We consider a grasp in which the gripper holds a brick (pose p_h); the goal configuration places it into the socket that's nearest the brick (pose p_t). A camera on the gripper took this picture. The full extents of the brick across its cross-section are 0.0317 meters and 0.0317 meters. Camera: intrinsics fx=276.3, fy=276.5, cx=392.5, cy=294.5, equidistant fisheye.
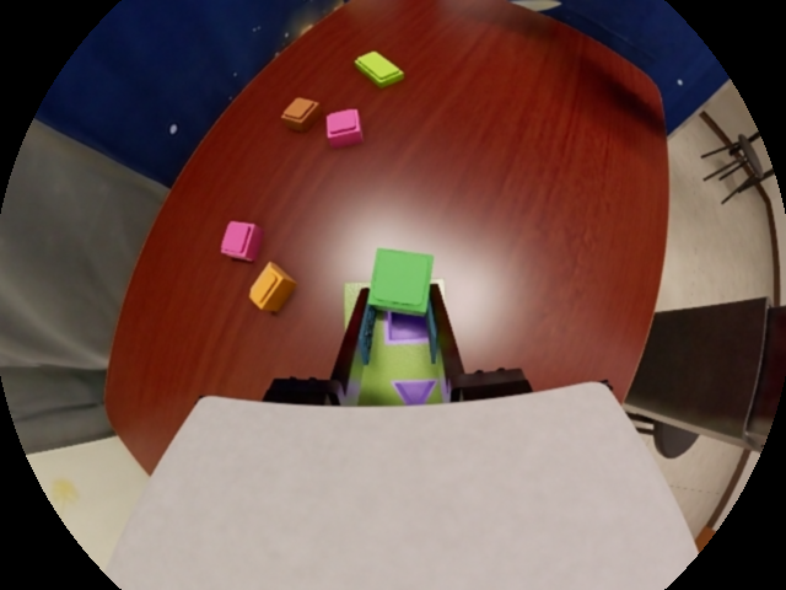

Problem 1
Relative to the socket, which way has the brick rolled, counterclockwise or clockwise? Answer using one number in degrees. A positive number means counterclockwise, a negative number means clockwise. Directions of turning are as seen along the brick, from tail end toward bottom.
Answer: -11

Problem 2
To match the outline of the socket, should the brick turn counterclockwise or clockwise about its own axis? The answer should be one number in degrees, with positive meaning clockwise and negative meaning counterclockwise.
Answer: -11

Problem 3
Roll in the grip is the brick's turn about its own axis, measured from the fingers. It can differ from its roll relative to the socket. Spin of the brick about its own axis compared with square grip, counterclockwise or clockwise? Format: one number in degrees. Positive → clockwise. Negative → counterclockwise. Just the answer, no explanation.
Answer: 12

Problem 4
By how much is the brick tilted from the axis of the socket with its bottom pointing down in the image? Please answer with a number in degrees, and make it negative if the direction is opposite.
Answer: 1

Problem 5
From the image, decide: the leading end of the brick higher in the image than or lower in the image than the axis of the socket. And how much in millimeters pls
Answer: 17.0 mm higher

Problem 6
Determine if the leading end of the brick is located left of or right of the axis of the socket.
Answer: left

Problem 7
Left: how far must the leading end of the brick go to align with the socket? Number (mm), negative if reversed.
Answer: -5.3
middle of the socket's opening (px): [411, 315]
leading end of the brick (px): [403, 289]
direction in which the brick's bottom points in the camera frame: [0.08, 0.13, 0.99]
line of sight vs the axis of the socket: 3°

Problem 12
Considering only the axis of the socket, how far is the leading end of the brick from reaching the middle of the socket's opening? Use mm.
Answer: Can't tell exactly when looking along the axis: probably 0 to 8 mm. A look from the side would settle it.
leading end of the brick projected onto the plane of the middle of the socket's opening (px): [404, 290]
